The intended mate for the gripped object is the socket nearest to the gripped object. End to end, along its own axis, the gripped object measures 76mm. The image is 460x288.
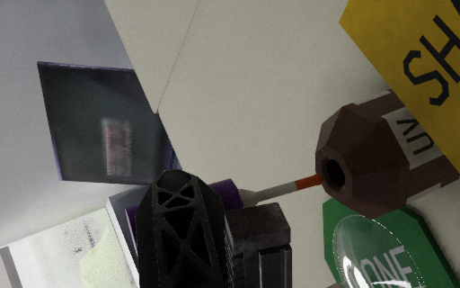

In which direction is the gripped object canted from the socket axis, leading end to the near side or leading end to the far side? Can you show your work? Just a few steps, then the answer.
If it were straight, the gripped object would be seen about 59° from end-on
It's seen about 67° from end-on
Its back end leans 67 - 59 = 8° to the far side, so its leading end points to the near side
=> Near side

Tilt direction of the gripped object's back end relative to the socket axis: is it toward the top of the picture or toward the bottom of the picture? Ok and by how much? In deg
Up, 6°

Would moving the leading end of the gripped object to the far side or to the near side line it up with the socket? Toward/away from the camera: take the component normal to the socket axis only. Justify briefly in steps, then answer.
Leading end at (322, 178), socket at (332, 174)
Gap along the axis ≈ 2.8 mm
Pushed straight in, it lands at (328, 175)
Its miss has a component of 5.1 px to the far side
Scale that way ≈ 1.37 px/mm
Offset = 5.1 / 1.37 = 3.7 mm
=> Near side

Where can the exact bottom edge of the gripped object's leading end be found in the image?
(324, 183)
